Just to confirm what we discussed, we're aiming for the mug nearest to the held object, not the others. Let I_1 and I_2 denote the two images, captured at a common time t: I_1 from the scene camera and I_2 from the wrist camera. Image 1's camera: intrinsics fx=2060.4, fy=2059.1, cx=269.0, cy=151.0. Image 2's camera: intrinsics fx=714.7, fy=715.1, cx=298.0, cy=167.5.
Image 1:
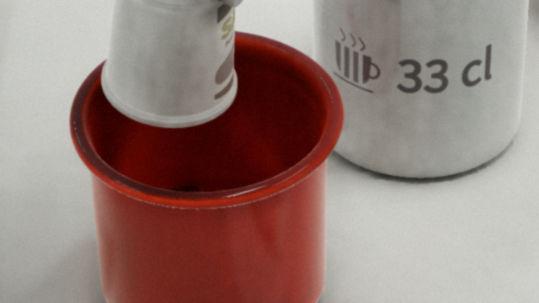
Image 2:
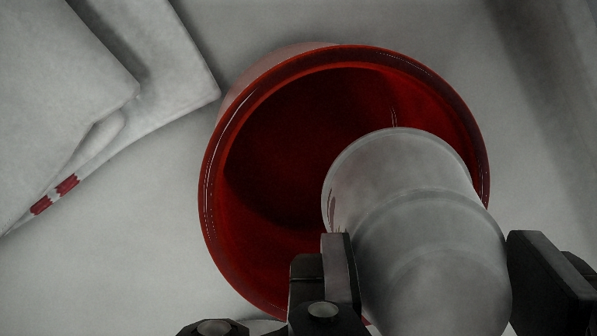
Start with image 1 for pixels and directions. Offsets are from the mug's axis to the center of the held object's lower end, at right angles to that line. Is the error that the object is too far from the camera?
Yes

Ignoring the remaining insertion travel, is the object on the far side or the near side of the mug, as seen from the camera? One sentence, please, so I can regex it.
It is on the far side.

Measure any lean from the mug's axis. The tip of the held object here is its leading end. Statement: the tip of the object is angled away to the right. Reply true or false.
false

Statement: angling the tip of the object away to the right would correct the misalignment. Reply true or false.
true

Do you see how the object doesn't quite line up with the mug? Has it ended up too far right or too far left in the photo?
It's ended up too far left.

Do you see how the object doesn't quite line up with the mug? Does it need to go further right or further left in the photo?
It needs to go further right.

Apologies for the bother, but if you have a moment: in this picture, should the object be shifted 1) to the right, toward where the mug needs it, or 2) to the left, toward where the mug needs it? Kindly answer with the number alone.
1

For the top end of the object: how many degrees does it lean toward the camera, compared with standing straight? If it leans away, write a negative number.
+3°

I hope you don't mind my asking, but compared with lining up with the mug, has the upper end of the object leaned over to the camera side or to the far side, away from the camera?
Camera side

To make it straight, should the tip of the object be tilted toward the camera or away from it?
The tip should be tilted 3° toward the camera.
